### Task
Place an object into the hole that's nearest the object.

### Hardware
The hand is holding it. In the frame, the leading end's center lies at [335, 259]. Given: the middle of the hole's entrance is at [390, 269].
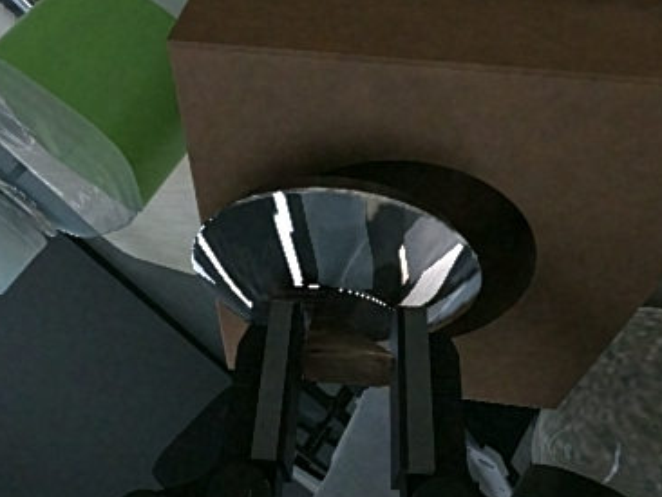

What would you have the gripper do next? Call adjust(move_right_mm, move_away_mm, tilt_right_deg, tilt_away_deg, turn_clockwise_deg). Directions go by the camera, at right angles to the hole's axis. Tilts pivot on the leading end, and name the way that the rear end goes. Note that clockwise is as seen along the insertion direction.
adjust(16.3, 9.1, 0, -9, 0)
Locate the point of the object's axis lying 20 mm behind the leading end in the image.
[327, 322]
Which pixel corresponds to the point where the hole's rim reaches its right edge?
[530, 281]
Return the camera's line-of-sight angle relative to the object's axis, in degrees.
57
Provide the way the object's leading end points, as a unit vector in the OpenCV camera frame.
[0.13, -0.87, 0.47]
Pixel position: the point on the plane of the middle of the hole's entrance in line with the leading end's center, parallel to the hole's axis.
[337, 244]
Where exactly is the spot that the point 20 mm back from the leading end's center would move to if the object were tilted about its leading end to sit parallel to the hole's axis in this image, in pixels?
[327, 316]
